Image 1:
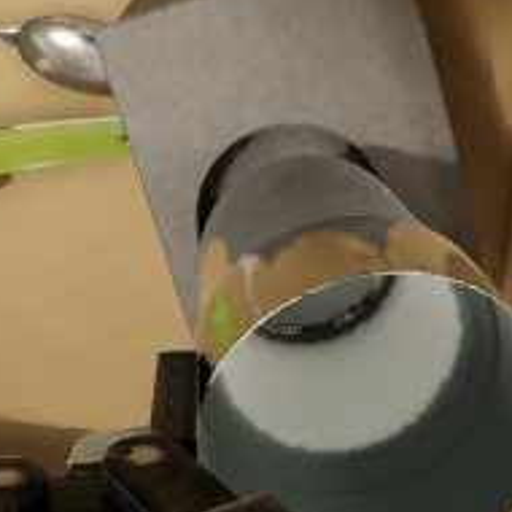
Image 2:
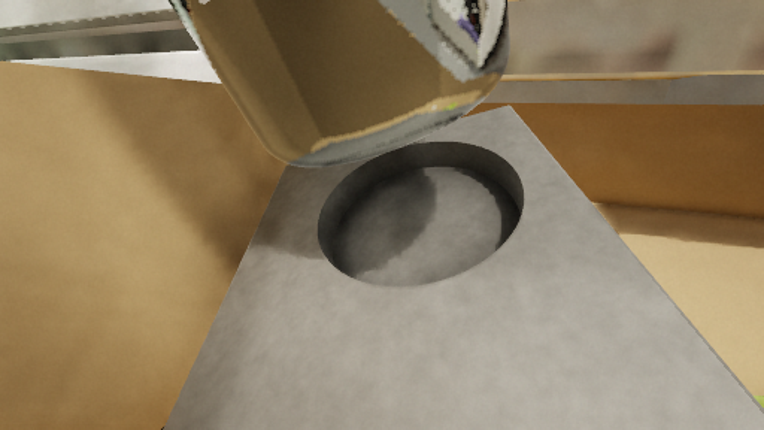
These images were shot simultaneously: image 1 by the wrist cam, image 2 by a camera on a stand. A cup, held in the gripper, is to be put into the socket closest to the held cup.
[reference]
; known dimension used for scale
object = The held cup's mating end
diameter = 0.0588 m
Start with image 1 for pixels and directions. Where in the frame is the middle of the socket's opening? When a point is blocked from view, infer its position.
(293, 221)
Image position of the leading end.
(302, 249)
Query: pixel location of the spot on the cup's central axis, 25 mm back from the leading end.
(317, 285)
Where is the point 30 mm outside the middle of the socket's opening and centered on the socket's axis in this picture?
(297, 242)
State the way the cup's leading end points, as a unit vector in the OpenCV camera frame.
[-0.01, -0.47, 0.88]
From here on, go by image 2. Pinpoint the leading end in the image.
(386, 120)
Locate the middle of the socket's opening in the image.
(410, 197)
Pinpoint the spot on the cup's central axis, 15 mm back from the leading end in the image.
(364, 56)
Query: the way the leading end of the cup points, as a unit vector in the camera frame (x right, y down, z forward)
[0.34, 0.78, 0.52]
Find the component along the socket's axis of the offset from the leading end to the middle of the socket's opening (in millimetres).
23.4
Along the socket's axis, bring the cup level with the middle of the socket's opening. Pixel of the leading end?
(407, 190)
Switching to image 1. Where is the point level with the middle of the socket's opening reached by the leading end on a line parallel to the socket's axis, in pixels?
(299, 232)
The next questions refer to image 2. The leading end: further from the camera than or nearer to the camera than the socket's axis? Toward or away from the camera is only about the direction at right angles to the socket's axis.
further
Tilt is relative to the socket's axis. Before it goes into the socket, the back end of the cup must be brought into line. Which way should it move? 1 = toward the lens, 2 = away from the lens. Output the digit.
1
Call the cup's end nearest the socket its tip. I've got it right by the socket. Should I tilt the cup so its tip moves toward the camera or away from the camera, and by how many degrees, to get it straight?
Tip away from the camera, 10°
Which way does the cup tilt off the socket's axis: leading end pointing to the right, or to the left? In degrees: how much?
3° right
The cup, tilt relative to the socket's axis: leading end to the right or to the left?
right
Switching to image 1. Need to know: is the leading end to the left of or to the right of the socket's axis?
right
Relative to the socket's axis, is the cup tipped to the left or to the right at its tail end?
right
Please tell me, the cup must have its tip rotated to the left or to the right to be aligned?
To the right.
